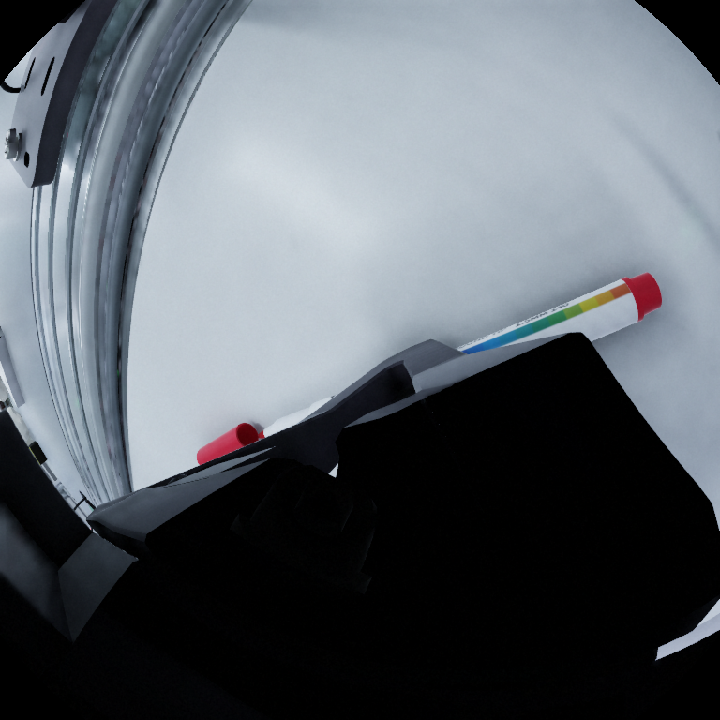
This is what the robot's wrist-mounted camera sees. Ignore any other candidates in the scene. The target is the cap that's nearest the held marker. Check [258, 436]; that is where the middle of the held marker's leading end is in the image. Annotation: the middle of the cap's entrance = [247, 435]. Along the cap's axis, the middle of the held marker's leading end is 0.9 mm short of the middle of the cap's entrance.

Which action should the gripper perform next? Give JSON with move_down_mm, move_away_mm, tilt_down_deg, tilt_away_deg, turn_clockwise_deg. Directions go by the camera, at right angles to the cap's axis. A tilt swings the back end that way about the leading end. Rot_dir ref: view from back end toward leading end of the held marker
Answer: {"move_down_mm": -2.5, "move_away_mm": -4.0, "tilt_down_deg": -7, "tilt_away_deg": 3, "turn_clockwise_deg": 0}
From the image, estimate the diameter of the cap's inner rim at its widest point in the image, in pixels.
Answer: 24 px
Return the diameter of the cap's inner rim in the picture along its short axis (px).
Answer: 19 px
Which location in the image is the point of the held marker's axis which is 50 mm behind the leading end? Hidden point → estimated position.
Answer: [354, 405]
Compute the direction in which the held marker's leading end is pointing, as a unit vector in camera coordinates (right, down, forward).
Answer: [-0.78, 0.34, 0.53]
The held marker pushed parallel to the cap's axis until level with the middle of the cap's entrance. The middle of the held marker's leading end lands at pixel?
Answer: [257, 436]
